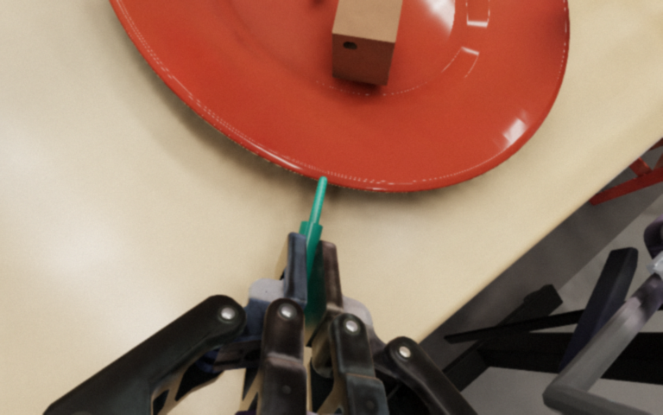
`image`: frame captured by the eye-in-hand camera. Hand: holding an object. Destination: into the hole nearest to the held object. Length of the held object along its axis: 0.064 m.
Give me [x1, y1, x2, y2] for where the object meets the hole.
[200, 0, 480, 280]
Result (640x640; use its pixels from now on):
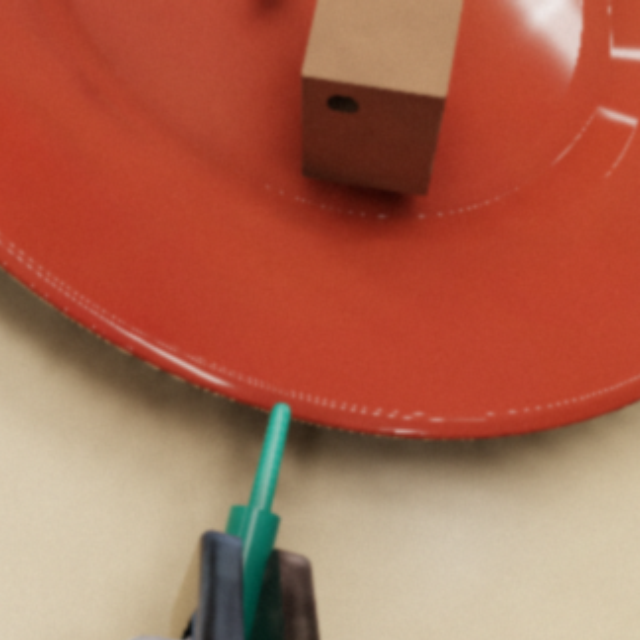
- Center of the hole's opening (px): (343, 104)
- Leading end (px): (283, 404)
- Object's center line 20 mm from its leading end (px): (260, 504)
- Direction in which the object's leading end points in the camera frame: [0.21, -0.94, 0.26]
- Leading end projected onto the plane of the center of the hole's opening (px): (342, 118)
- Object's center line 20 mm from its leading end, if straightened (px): (262, 504)
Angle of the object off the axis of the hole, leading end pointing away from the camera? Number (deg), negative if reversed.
-2
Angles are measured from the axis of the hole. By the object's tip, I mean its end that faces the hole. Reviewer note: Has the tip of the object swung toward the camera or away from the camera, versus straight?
The tip has swung 2° toward the camera.
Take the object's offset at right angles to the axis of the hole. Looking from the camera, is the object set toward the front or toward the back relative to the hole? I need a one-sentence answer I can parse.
It is set toward the back.
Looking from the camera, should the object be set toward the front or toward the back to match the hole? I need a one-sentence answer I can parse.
It should be set toward the front.
